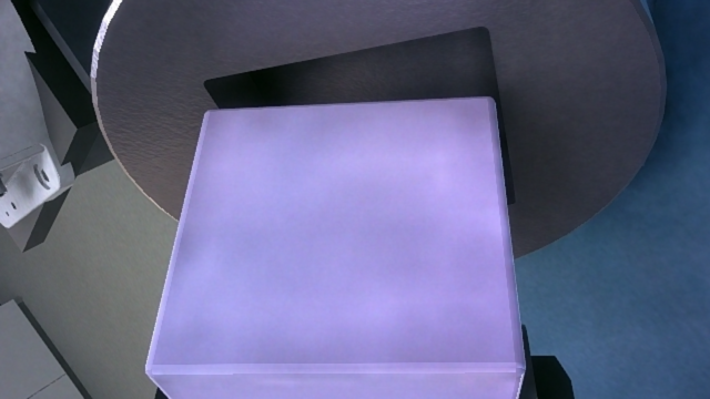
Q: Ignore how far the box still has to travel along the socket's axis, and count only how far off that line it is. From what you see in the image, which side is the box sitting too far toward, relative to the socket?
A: The left
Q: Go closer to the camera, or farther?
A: Closer.
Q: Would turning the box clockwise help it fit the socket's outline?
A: No.
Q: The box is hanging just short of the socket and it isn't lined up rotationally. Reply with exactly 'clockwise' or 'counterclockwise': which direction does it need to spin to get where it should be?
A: counterclockwise
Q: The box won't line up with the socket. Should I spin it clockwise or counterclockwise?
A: Spin it 10° counterclockwise.
